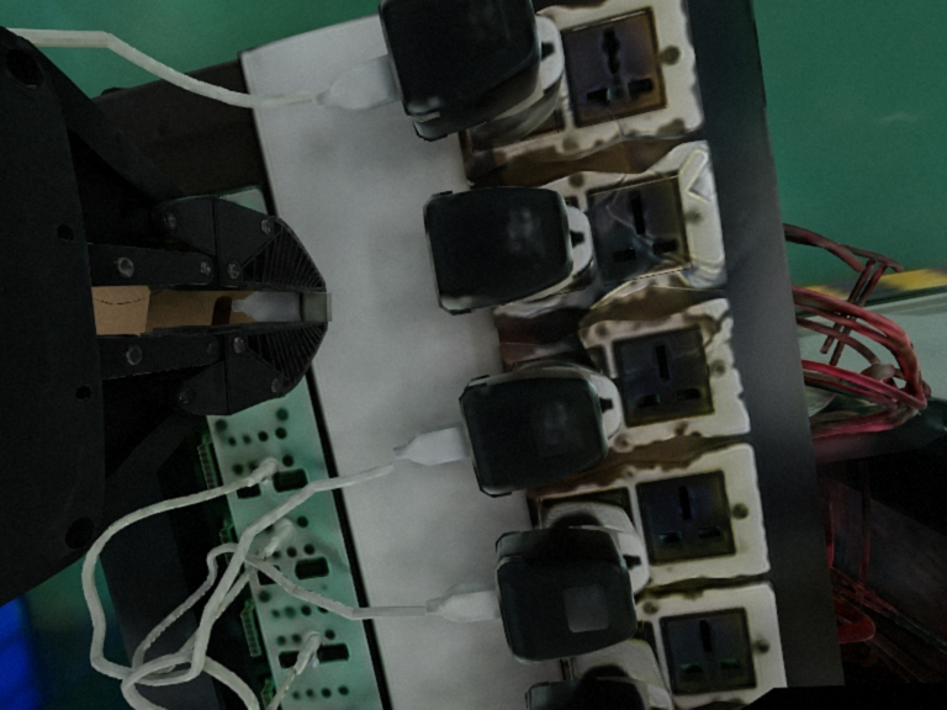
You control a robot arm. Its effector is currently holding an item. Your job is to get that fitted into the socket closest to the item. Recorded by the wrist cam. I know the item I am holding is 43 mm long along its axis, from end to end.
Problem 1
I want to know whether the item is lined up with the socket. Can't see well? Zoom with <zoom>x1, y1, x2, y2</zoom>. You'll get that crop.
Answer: <zoom>140, 220, 330, 410</zoom>
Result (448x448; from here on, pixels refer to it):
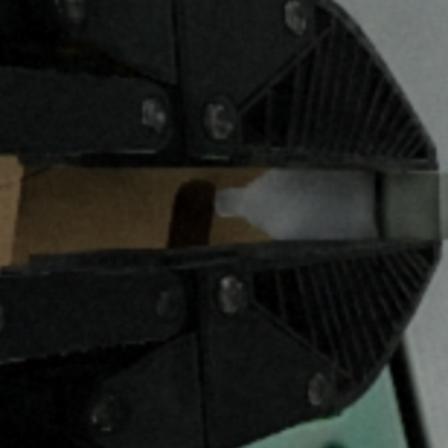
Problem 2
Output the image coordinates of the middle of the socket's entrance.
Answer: (189, 236)
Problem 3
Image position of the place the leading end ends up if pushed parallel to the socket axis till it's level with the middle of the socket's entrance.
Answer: (209, 199)
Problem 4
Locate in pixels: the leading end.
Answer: (222, 202)
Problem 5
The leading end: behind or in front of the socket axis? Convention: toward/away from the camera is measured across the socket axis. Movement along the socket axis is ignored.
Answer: Behind
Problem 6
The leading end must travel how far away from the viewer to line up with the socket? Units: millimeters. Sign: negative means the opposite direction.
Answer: -3.1
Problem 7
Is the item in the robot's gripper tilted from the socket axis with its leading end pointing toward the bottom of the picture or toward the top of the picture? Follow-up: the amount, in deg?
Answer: Down, 12°
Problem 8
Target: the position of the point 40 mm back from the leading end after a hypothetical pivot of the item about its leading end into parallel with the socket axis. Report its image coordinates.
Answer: (433, 254)
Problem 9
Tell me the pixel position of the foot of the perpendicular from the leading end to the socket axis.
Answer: (202, 239)
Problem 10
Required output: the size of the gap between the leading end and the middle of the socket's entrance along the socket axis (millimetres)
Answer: 2.4 mm
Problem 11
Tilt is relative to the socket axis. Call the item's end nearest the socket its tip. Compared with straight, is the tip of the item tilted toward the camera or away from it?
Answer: The tip is tilted 7° away from the camera.
